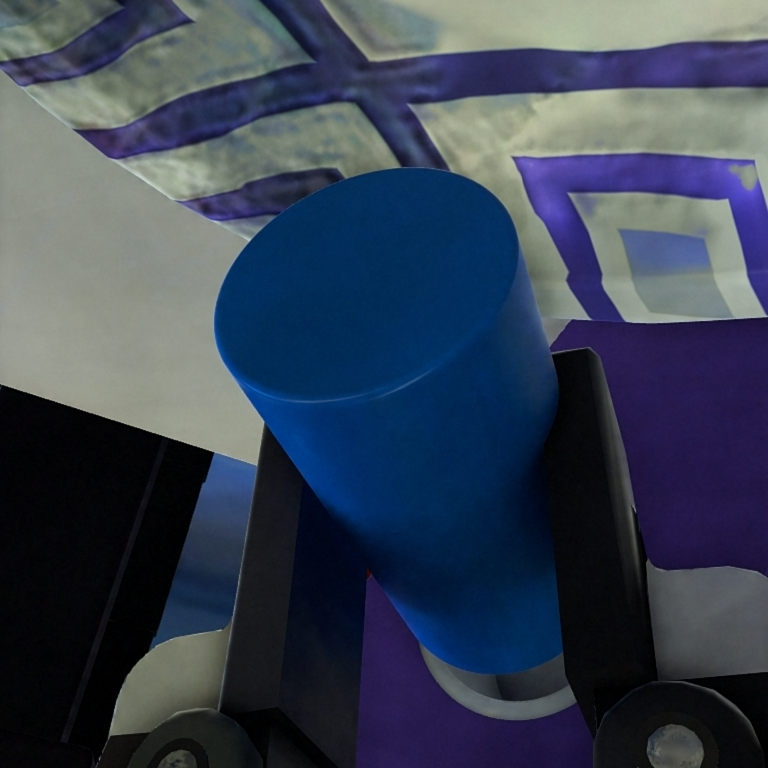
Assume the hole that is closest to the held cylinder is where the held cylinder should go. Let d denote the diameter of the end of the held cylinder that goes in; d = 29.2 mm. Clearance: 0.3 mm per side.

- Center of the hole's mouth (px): [519, 602]
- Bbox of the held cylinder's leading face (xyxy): [400, 483, 607, 676]
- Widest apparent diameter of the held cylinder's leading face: 210 px
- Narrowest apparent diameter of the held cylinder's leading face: 188 px
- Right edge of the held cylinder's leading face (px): [606, 560]
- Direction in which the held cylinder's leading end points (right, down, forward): [0.31, 0.60, 0.73]
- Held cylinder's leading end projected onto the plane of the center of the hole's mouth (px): [539, 613]
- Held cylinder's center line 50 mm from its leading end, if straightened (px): [315, 387]

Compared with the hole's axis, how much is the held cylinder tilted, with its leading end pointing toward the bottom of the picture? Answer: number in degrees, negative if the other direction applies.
+4

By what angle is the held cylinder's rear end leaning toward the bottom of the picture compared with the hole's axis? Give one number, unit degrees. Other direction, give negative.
-4

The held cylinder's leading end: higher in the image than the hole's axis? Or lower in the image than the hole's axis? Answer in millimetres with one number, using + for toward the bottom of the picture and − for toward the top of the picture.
+2.3

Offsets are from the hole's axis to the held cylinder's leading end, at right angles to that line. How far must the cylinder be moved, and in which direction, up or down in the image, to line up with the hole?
2.3 mm up
